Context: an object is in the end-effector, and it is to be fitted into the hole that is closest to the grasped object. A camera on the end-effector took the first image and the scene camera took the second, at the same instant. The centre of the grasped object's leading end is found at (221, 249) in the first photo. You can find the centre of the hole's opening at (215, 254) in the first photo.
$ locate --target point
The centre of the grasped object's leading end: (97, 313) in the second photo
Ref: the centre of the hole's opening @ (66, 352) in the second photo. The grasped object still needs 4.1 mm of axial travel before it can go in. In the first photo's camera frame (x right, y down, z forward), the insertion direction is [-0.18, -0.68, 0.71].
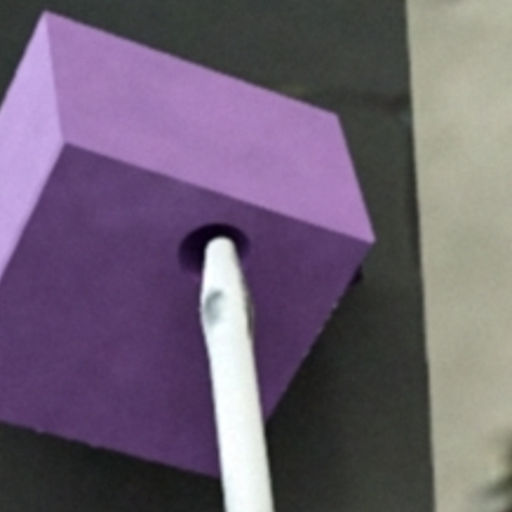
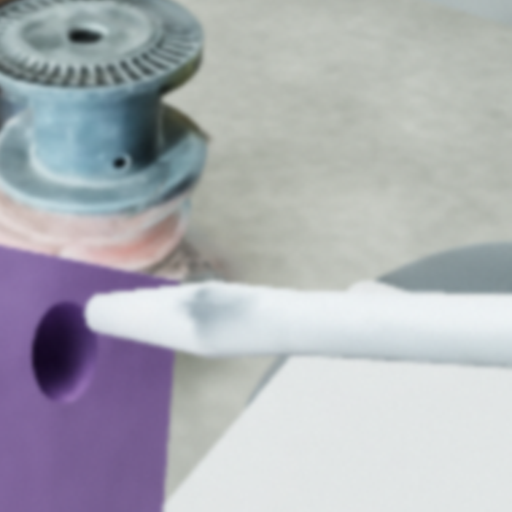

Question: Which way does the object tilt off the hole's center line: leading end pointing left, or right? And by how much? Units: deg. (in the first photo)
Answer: 3.1 deg right
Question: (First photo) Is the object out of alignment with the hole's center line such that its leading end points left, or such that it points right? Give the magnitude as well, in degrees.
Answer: 3.1 deg right
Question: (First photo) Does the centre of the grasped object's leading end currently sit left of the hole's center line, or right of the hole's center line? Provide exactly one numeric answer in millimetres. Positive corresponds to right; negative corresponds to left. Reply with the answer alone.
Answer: 1
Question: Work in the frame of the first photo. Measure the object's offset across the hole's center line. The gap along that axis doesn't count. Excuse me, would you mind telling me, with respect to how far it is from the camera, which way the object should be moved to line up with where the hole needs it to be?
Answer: Farther from the camera
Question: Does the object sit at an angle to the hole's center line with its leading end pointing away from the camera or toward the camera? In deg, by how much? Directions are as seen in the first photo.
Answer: 2.0 deg away
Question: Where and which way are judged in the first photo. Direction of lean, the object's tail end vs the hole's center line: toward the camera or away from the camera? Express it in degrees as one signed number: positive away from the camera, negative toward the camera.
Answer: -2.0
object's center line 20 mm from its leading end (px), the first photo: (233, 358)
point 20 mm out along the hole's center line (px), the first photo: (237, 363)
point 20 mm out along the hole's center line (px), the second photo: (279, 365)
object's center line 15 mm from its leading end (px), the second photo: (255, 318)
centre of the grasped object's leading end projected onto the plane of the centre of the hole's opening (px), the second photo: (58, 312)
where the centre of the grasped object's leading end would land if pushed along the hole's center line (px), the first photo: (216, 228)
